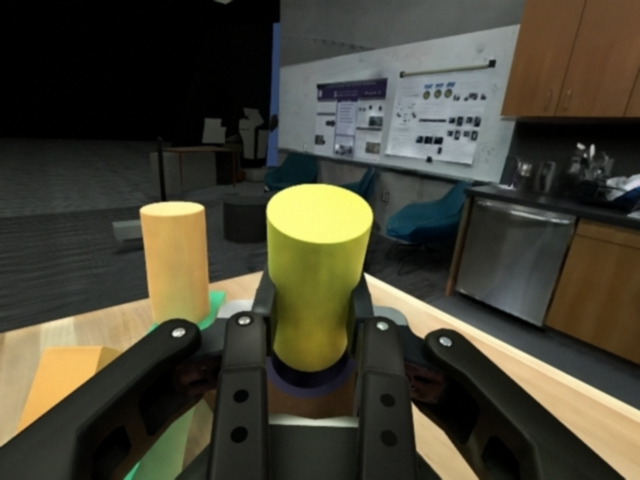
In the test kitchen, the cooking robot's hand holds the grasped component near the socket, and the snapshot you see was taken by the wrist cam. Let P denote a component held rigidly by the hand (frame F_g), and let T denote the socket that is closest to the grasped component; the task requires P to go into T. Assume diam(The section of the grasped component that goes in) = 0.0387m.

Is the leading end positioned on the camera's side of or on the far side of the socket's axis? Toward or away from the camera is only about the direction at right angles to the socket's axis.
far side

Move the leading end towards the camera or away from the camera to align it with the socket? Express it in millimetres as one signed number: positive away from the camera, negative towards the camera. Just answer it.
-2

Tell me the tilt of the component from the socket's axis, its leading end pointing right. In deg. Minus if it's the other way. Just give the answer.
-8
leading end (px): [310, 335]
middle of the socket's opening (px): [310, 347]
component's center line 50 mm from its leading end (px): [316, 262]
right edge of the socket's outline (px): [350, 340]
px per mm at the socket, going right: 2.0
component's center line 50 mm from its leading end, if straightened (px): [299, 263]
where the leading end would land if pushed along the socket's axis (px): [311, 343]
